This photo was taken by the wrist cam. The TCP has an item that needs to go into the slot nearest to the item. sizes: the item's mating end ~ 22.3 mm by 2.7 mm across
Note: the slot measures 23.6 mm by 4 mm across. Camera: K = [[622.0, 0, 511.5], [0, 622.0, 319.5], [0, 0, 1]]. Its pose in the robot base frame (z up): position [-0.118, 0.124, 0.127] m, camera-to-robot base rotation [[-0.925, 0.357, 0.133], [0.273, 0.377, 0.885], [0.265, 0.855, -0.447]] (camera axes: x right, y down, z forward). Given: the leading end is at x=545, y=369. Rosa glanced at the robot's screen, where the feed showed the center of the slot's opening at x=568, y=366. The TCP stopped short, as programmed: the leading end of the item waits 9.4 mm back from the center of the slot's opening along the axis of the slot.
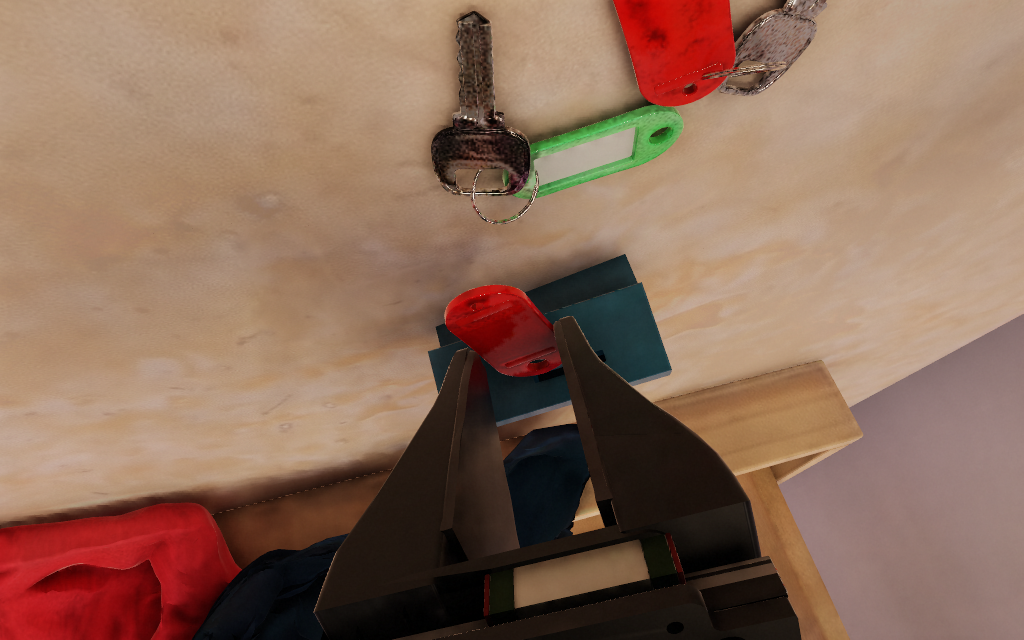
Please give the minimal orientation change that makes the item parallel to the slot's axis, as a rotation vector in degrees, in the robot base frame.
[-19, -2, -7]
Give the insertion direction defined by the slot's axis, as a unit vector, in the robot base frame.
[0.00, 0.98, -0.22]
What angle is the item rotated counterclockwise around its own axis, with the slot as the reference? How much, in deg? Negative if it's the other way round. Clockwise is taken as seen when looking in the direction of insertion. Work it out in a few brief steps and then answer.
Across its leading end, its midline runs from x=530, y=374 to x=561, y=363
Matched to the slot, that would run from x=530, y=374 to x=561, y=363
So it's rolled about 0°
=> 0
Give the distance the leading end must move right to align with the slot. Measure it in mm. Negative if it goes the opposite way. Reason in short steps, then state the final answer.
Leading end at x=545, y=369, slot at x=568, y=366
Gap along the axis ≈ 9.4 mm
Pushed straight in, it lands at x=550, y=372
Its miss has a component of 18.6 px left
Scale that way ≈ 3.14 px/mm
Offset = 18.6 / 3.14 = 5.9 mm
=> 5.9
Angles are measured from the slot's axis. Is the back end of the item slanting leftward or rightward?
It slants leftward.
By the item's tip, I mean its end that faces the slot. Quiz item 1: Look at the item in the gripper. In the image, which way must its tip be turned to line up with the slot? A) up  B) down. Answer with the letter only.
A
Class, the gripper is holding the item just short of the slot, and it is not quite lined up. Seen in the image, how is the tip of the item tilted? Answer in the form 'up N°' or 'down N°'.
down 16°
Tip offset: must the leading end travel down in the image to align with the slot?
No
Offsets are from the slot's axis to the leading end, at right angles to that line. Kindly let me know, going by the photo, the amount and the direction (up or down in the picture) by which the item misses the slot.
Down, 1.7 mm
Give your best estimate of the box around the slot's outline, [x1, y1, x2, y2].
[531, 349, 606, 383]
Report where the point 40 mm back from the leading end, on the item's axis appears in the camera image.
x=485, y=310
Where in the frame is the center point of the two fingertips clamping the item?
x=529, y=375
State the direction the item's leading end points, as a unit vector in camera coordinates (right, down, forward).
[0.42, 0.43, 0.80]
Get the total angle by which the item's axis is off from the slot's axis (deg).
21°
